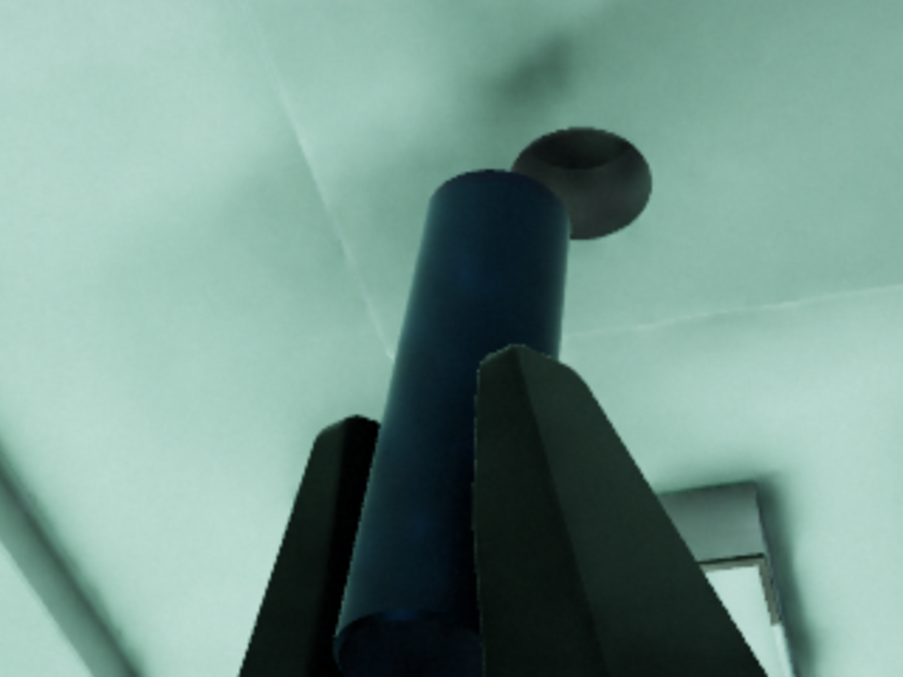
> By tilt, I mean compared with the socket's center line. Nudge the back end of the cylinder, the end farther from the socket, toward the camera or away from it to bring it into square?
Toward the camera
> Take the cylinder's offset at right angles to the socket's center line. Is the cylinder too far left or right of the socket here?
left
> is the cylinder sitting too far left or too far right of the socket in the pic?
too far left
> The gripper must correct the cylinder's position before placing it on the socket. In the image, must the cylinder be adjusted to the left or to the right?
To the right
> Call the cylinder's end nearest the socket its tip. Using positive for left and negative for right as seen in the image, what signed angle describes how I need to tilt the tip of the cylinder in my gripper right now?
5°
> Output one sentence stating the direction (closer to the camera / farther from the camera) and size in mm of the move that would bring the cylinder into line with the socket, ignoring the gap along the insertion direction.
Move it 5.5 mm farther from the camera.
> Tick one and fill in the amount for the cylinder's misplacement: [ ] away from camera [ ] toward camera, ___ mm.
Toward camera, 5.5 mm
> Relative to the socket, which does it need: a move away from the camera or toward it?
away
